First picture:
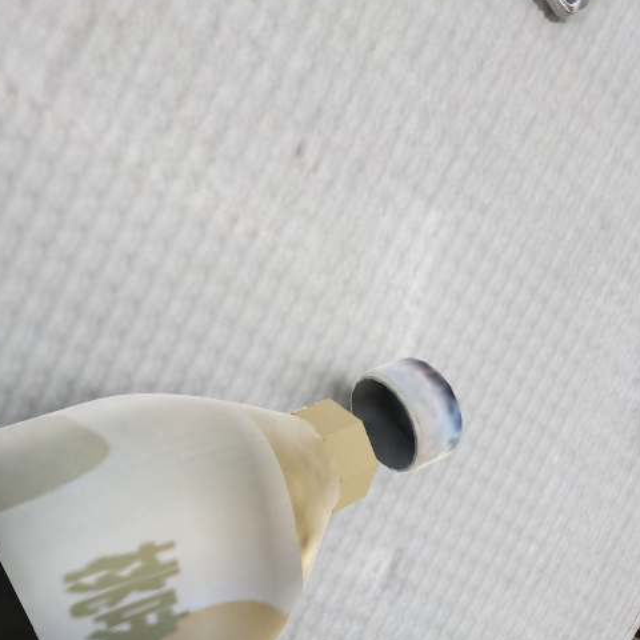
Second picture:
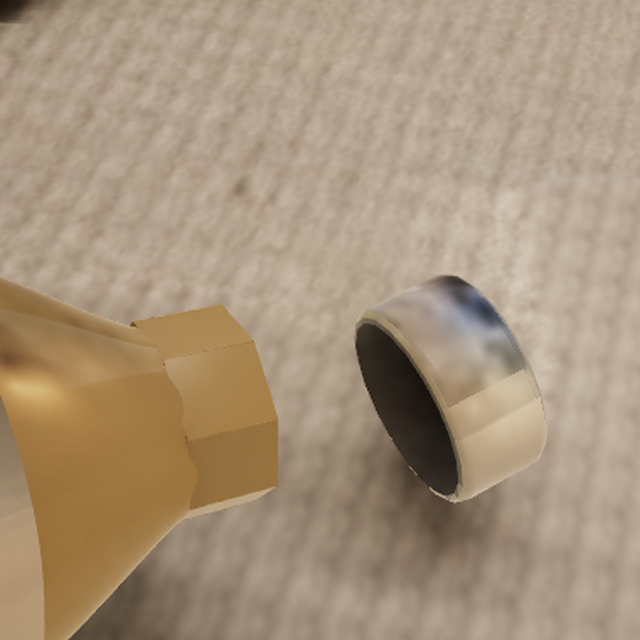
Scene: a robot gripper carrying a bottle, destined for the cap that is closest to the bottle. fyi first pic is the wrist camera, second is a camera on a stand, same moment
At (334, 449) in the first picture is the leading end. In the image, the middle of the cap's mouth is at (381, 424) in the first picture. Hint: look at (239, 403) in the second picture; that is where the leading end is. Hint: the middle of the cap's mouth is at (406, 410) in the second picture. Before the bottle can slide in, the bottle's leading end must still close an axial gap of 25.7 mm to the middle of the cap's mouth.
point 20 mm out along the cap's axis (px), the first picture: (328, 447)
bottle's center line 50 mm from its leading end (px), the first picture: (180, 520)
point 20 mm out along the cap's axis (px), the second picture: (298, 465)
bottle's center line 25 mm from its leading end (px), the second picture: (71, 444)
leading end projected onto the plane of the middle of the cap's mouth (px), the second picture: (386, 332)
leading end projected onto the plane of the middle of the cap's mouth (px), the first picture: (409, 417)

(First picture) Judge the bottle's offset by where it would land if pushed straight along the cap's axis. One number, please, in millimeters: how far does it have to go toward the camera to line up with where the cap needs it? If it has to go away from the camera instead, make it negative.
-15.8 mm

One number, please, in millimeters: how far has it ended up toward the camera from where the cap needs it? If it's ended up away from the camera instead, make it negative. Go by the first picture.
+15.8 mm

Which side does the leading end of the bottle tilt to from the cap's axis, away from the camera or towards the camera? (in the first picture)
away

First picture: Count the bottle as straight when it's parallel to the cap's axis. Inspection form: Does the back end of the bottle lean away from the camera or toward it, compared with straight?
The back end leans 15° toward the camera.

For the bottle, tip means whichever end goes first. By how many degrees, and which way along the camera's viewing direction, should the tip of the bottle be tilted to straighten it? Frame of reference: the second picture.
9° toward the camera

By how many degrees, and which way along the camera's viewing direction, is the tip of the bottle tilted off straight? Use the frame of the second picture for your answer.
9° away from the camera
